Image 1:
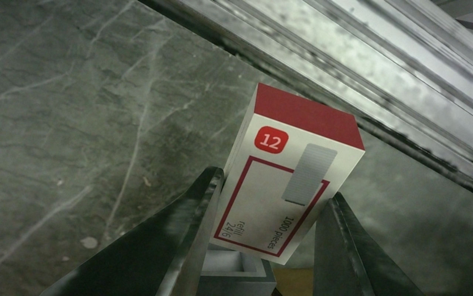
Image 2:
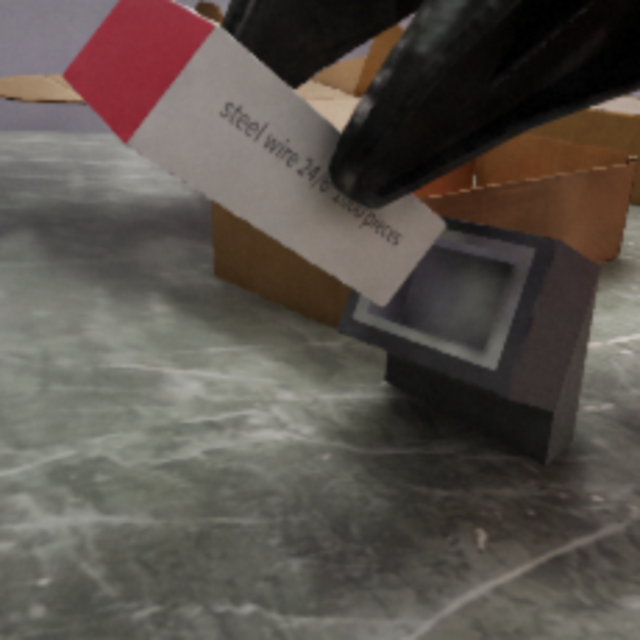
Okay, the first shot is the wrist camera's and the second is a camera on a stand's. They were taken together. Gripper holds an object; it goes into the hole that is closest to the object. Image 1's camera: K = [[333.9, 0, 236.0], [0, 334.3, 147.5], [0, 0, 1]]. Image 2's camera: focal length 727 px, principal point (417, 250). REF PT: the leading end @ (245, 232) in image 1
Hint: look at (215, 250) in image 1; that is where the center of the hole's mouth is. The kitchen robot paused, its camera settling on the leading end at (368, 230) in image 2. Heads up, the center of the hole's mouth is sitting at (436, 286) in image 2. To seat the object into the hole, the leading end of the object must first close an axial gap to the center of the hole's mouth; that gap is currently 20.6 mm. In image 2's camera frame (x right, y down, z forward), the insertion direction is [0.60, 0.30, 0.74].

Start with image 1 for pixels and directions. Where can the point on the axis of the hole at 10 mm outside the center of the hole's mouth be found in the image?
(220, 236)
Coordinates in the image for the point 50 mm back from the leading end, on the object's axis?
(288, 152)
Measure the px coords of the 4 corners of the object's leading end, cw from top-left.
(210, 202), (284, 225), (284, 265), (201, 240)
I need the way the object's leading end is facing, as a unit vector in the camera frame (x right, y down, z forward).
[-0.30, 0.75, 0.59]
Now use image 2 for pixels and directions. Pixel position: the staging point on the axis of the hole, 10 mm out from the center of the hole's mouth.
(412, 275)
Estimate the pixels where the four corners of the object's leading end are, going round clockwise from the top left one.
(355, 162), (448, 224), (384, 308), (300, 234)
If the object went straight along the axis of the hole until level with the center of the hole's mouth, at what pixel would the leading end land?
(421, 255)
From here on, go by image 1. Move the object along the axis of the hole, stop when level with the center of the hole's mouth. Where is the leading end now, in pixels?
(233, 262)
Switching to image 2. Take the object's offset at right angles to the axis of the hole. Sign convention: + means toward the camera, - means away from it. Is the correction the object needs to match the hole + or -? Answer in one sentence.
The correction is +.
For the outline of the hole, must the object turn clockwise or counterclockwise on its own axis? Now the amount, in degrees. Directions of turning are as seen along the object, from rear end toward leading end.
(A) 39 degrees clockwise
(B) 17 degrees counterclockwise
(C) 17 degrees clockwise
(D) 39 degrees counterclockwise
B
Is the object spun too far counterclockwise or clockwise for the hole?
Clockwise
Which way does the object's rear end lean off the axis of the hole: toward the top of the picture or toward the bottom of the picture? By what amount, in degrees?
Up, 8 degrees
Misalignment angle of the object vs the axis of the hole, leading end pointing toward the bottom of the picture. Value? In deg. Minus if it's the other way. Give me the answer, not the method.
8
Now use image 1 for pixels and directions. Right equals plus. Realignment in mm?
-10 mm
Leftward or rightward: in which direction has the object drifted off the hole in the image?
Rightward
